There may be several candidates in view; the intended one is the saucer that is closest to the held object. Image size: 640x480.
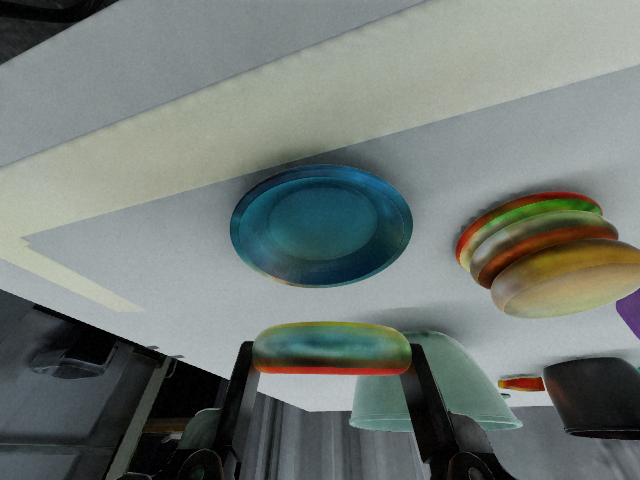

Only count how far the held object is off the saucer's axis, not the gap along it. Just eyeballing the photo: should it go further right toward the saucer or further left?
It should go further left.
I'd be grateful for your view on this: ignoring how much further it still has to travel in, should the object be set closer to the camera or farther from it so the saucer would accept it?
closer
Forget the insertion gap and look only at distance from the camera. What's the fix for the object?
Move it toward the camera.
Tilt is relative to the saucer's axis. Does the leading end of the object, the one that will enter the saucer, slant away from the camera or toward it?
toward
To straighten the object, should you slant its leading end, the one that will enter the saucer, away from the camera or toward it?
away
